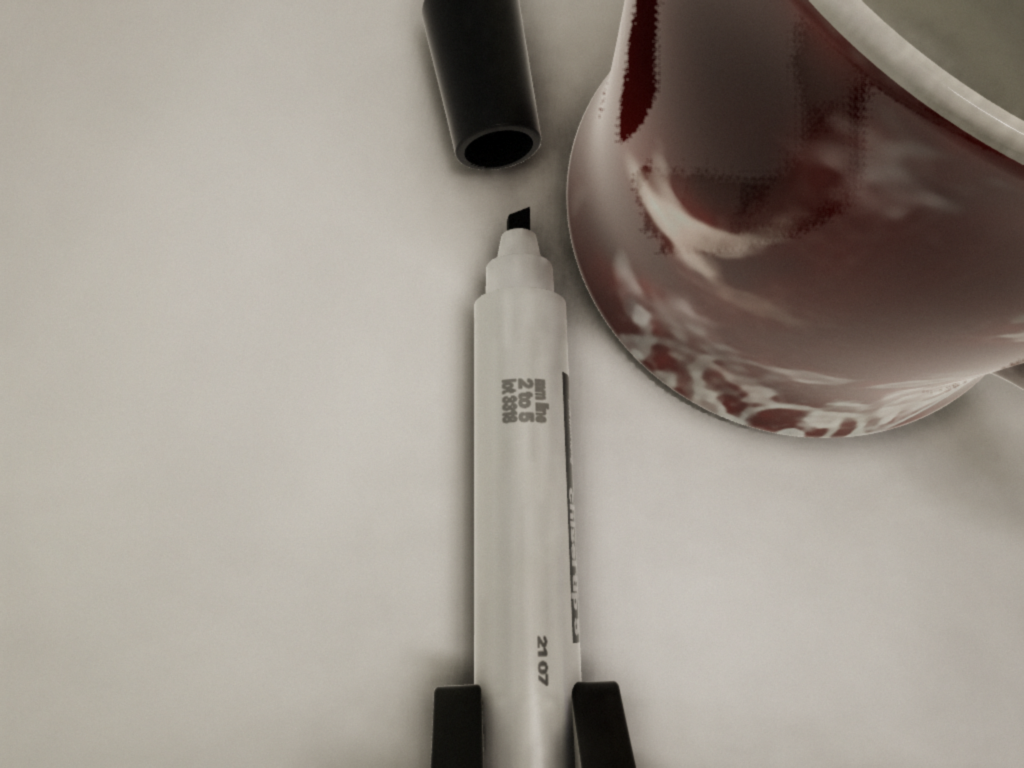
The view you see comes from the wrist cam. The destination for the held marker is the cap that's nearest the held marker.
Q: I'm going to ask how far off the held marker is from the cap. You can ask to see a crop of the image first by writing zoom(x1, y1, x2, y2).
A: zoom(350, 60, 630, 340)
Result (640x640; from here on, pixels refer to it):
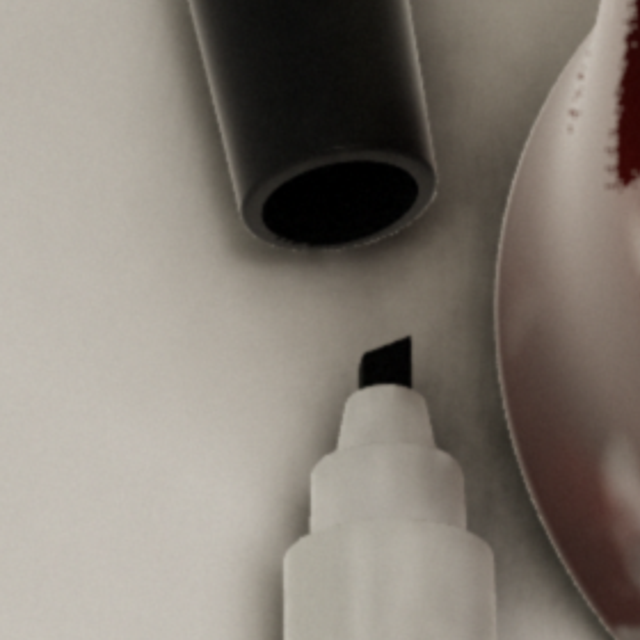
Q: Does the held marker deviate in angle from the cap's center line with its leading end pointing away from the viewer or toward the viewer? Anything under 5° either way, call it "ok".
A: away
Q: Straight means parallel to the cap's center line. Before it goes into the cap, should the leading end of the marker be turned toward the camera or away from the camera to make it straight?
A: toward
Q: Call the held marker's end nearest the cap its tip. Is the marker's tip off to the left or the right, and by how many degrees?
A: The right, 8°
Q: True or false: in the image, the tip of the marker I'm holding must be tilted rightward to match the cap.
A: False
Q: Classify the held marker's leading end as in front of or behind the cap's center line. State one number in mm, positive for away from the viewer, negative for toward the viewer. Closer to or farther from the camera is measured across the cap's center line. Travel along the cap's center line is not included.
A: +1.6
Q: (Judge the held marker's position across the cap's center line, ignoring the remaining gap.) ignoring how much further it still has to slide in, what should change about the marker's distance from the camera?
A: make it closer
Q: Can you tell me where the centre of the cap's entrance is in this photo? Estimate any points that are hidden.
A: [339, 202]
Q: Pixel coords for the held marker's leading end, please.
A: [390, 342]
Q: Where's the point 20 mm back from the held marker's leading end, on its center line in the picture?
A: [395, 566]
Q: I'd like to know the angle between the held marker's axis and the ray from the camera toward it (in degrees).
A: 60°
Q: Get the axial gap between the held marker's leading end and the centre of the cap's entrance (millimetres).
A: 12.3 mm
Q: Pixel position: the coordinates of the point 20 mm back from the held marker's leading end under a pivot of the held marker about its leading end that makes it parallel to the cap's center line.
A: [434, 571]
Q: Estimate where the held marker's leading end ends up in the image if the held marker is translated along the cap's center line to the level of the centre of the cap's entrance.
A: [364, 207]
